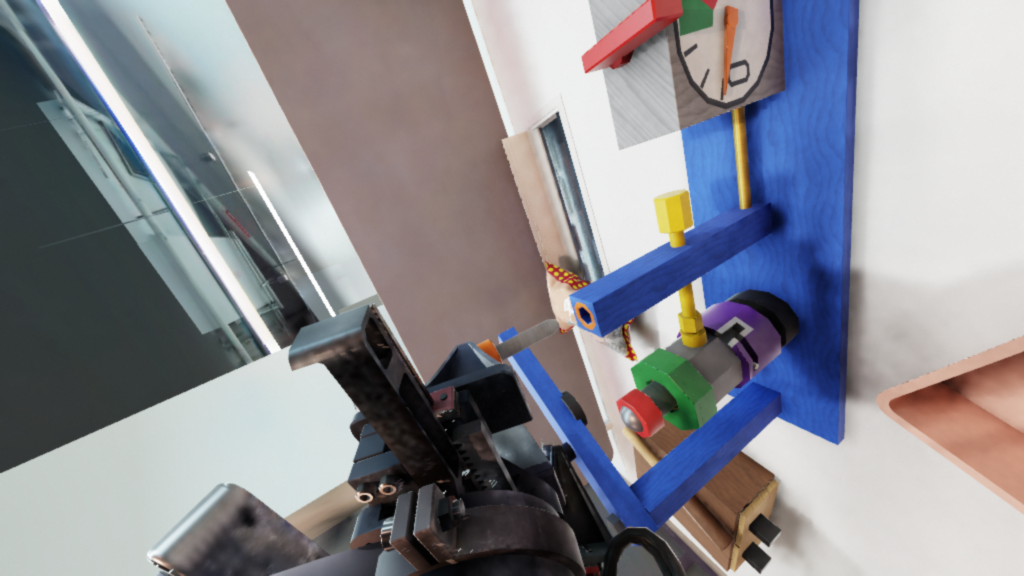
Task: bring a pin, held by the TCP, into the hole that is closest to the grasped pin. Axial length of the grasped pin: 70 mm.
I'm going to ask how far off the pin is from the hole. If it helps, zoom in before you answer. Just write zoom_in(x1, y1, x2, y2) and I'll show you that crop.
zoom_in(490, 280, 620, 410)
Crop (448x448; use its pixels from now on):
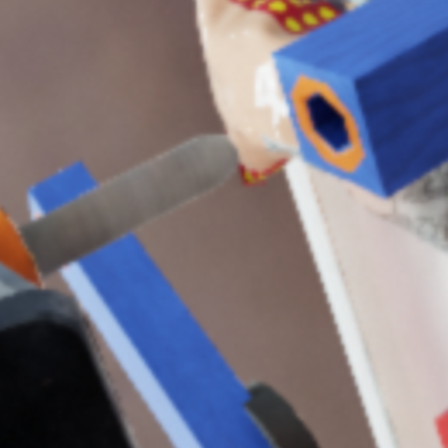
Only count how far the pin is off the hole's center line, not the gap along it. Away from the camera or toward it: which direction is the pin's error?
Toward the camera.
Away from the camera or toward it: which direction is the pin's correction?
Away from the camera.
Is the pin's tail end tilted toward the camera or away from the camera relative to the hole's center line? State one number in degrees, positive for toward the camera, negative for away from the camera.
-2
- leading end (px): (231, 149)
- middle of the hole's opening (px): (326, 123)
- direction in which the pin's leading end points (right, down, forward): [0.88, -0.40, 0.27]
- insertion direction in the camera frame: [0.85, -0.42, 0.31]
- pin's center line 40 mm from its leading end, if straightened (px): (48, 252)
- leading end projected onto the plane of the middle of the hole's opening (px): (318, 100)
